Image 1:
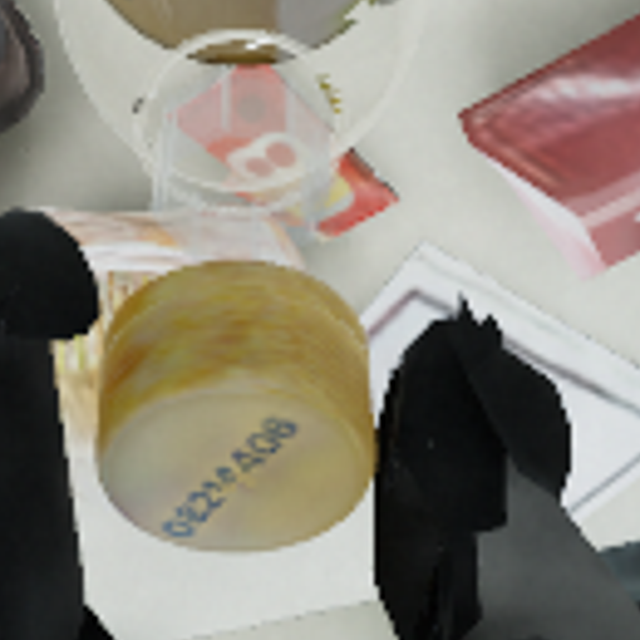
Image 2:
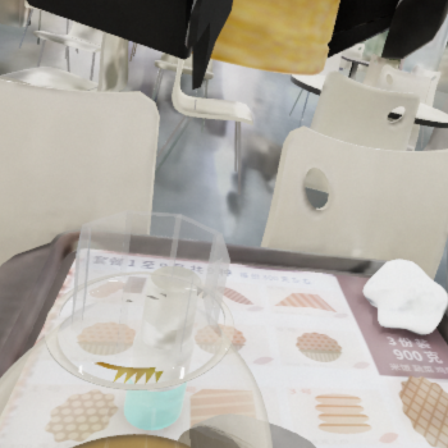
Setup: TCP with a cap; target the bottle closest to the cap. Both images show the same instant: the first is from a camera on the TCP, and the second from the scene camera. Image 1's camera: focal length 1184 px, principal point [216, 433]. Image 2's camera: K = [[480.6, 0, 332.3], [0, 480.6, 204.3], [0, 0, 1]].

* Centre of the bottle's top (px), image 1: [240, 201]
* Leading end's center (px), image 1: [234, 357]
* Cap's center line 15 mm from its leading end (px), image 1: [235, 462]
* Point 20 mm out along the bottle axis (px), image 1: [238, 307]
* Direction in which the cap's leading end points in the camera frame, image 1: [0.01, -0.76, 0.65]
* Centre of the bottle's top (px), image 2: [157, 242]
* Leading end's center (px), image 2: [219, 44]
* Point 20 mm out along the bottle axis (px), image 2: [175, 122]
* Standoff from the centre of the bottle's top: 32 mm
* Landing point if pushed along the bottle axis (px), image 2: [183, 250]
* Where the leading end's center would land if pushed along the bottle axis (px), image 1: [238, 173]

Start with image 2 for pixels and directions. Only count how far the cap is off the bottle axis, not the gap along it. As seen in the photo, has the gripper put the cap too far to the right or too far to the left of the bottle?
It has put it too far to the right.

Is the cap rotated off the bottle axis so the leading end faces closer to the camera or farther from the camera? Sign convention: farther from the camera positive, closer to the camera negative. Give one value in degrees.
1

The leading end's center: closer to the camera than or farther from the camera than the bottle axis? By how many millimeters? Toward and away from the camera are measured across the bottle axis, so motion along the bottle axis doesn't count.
Closer, 2 mm

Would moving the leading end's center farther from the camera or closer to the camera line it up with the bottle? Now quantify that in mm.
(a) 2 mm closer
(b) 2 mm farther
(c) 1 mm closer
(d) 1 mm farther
b

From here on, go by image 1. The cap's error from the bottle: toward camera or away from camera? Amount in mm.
Toward camera, 4 mm.

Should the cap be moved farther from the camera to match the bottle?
Yes
